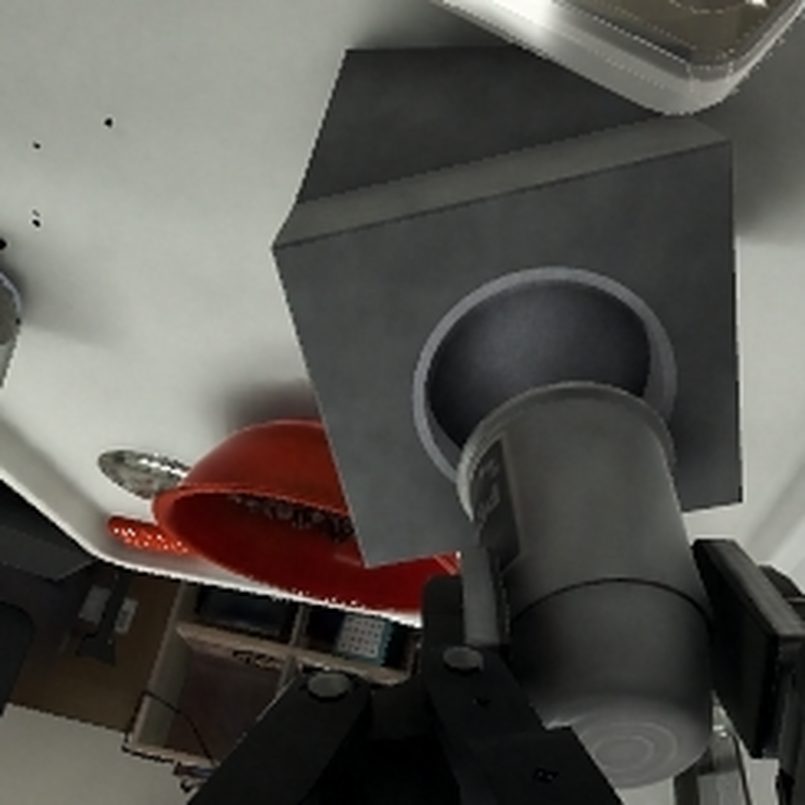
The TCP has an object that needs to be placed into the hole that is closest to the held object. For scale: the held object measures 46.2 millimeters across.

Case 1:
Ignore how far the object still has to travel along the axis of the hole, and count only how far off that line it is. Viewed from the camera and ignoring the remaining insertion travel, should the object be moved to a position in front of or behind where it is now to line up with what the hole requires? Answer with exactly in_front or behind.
in_front
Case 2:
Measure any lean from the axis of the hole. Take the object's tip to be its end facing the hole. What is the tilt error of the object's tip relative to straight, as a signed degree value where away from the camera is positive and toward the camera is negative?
-10.4°
